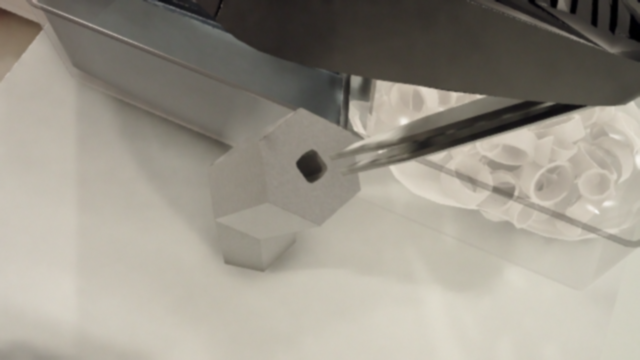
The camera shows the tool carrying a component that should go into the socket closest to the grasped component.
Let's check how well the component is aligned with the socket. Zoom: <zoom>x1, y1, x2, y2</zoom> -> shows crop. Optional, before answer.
<zoom>180, 60, 410, 290</zoom>
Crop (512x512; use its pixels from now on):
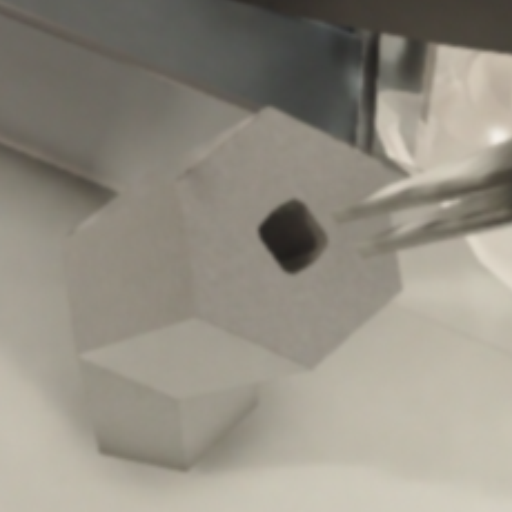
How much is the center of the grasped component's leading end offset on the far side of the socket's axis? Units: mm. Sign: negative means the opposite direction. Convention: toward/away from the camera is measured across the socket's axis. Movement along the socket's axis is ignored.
-10
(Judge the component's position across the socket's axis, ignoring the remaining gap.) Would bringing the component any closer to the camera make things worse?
Yes
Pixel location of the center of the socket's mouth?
[293, 236]
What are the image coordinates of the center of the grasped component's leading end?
[347, 232]
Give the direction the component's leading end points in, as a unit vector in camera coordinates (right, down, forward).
[-0.44, 0.13, 0.89]
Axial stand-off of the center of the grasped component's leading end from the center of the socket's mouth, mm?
32 mm
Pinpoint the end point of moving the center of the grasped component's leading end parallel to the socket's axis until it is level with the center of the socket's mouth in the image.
[231, 274]
